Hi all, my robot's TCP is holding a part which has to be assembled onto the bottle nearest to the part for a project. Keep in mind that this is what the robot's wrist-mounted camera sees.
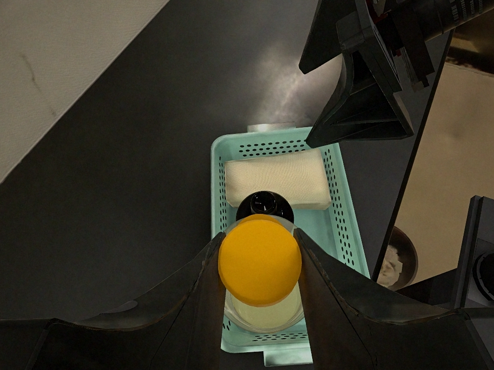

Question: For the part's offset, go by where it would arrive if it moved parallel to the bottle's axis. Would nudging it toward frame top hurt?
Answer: No

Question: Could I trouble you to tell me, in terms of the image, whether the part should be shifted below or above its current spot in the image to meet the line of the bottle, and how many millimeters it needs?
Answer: Above, 18 mm

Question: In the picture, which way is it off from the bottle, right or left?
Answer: right
